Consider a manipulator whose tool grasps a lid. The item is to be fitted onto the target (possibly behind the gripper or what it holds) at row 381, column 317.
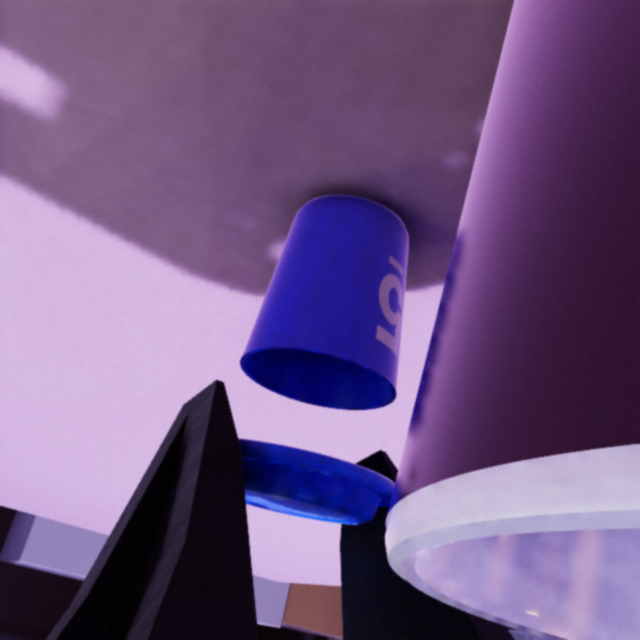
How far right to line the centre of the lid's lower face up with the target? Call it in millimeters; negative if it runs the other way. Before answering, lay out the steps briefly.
Leading end at x=295, y=465, target at x=317, y=381
Gap along the axis ≈ 17.8 mm
Pushed straight on, it lands at x=316, y=374
Its miss has a component of 2.7 px left
Scale that way ≈ 5.24 px/mm
Offset = 2.7 / 5.24 = 0.5 mm
=> 0.5
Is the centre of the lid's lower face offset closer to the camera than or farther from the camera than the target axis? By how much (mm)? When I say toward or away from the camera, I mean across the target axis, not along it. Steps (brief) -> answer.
Leading end at x=295, y=465, target at x=317, y=381
Gap along the axis ≈ 17.8 mm
Pushed straight on, it lands at x=316, y=374
Its miss has a component of 6.1 px closer to the camera
Scale that way ≈ 1.77 px/mm
Offset = 6.1 / 1.77 = 3.4 mm
=> closer, 3.4 mm
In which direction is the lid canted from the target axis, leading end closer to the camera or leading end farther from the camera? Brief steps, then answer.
If it were straight, the lid would be seen about 77° from end-on
It's seen about 81° from end-on
Its tail end leans 81 - 77 = 4° farther from the camera, so its leading end points closer to the camera
=> closer
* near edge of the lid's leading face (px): x=299, y=446
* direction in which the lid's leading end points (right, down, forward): [0.21, -0.92, 0.35]
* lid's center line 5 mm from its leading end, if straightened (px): x=289, y=493
